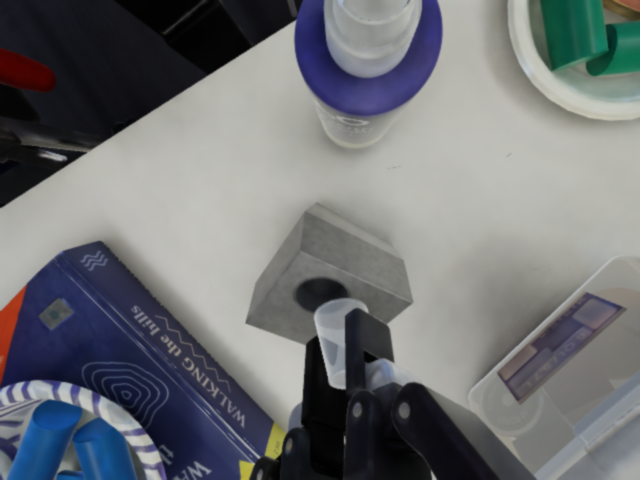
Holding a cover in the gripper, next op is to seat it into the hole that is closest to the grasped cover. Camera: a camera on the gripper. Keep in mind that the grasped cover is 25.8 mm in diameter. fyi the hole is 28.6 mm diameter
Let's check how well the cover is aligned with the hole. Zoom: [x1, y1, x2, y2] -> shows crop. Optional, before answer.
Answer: [280, 240, 430, 390]
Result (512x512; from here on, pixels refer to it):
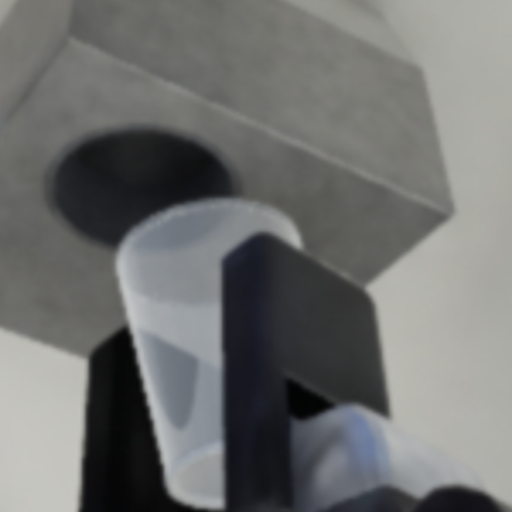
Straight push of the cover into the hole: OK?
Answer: Not yet. Tilt the cover's rear end 7° left and 5° towards the camera, pivoting on its leading end. Shift the cover 9.8 mm left and 9.4 mm away from the camera. Then slide it straight in.
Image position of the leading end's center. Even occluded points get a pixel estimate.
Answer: x=208, y=253
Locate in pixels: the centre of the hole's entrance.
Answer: x=142, y=193
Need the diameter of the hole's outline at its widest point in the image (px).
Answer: 181 px
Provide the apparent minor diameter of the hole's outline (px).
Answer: 119 px
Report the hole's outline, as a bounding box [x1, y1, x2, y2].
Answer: [52, 130, 233, 250]
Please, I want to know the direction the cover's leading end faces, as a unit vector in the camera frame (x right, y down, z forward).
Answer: [-0.09, -0.70, 0.71]
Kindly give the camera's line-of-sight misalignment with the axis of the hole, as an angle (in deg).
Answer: 49°
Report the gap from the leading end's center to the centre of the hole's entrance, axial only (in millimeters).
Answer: 18.6 mm
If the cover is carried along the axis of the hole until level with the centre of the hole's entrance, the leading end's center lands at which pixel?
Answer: x=207, y=154
